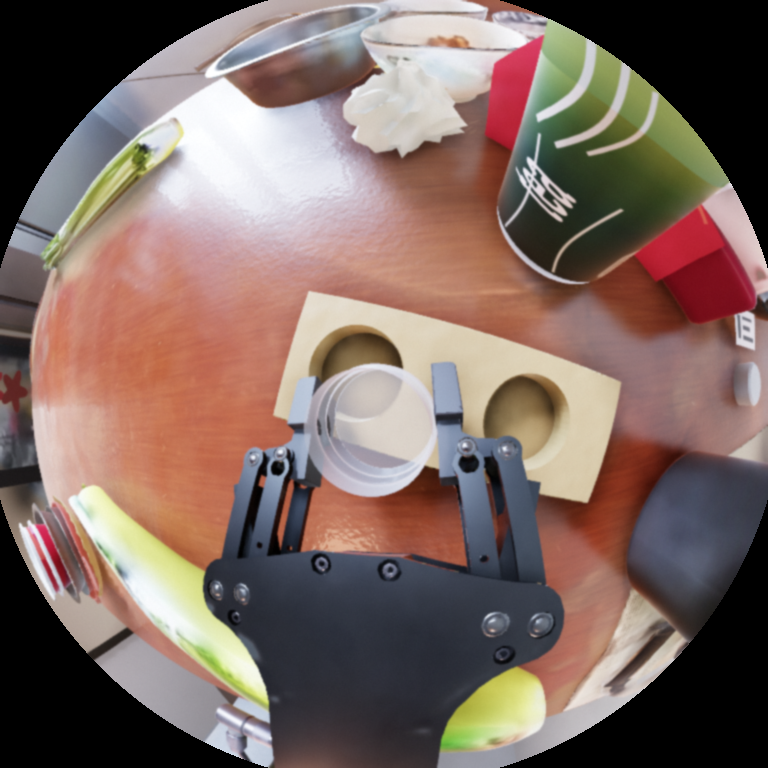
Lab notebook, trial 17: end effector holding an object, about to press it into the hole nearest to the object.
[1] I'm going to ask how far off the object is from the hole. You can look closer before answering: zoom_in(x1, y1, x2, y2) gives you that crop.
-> zoom_in(190, 230, 510, 550)
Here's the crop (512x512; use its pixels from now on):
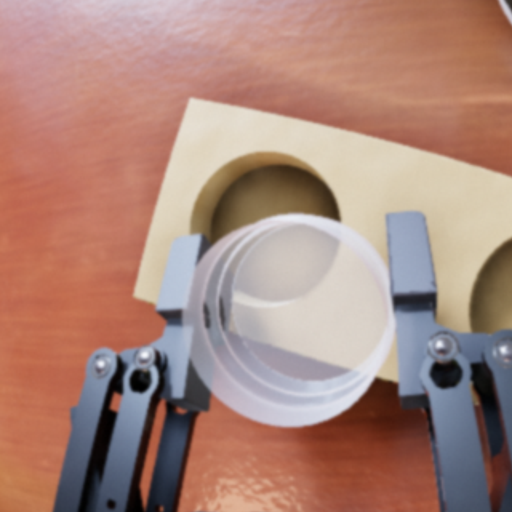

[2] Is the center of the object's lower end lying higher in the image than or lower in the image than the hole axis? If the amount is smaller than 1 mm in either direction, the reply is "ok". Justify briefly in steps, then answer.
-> Leading end at [308, 304], hole at [262, 228]
Gap along the axis ≈ 11.0 mm
Pushed straight in, it lands at [315, 299]
Its miss has a component of 71.5 px toward the bottom of the picture
Scale that way ≈ 4.21 px/mm
Offset = 71.5 / 4.21 = 17.0 mm
Answer: lower

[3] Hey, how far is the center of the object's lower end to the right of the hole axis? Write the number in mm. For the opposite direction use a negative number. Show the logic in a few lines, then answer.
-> Leading end at [308, 304], hole at [262, 228]
Gap along the axis ≈ 11.0 mm
Pushed straight in, it lands at [315, 299]
Its miss has a component of 53.3 px to the right
Scale that way ≈ 4.14 px/mm
Offset = 53.3 / 4.14 = 12.9 mm
Answer: 12.9

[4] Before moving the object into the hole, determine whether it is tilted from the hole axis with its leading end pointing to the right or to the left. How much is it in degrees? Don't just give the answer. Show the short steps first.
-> Leading end at [308, 304]
20 mm back along its center line: [285, 323]
If it were straight, that would be at [291, 315]
The difference has a component of 6.3 px to the left
At about 5.89 px/mm, that's 6.3 / 5.89 = 1.1 mm
Its rear end leans asin(1.1 / 20) = 3° that way, so its leading end points to the right
Answer: right, 3 degrees

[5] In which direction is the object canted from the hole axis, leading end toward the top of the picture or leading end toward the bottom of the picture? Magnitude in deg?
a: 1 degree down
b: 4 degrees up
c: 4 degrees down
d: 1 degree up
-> b

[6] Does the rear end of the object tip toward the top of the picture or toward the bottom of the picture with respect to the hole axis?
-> down

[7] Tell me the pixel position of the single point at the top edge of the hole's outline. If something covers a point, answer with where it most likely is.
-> [263, 151]

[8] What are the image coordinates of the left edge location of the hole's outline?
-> [189, 229]

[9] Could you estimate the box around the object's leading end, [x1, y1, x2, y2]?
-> [231, 221, 391, 381]

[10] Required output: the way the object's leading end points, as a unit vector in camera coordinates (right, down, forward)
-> [0.19, -0.03, 0.98]

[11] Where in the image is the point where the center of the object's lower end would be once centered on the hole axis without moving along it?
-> [249, 224]

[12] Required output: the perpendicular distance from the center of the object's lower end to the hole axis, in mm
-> 21.3 mm
